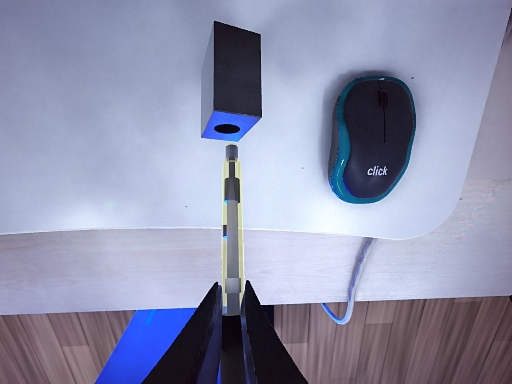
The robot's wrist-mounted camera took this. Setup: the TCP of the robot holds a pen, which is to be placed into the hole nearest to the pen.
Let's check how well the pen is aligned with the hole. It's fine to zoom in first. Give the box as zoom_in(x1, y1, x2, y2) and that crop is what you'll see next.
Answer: zoom_in(170, 110, 270, 210)
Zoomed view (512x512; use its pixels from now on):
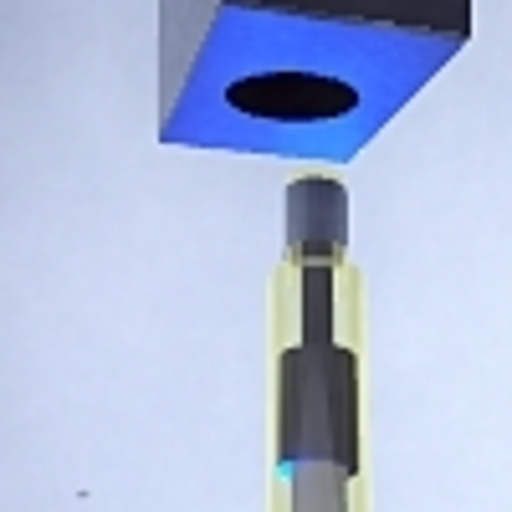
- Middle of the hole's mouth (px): (292, 98)
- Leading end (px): (315, 181)
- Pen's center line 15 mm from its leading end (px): (317, 314)
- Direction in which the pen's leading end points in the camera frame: [-0.05, -0.93, 0.36]
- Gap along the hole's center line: 8.4 mm
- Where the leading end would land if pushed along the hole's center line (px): (315, 101)
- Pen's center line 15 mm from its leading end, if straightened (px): (316, 327)
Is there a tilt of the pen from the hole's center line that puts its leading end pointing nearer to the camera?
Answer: No
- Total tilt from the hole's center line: 15.3 deg
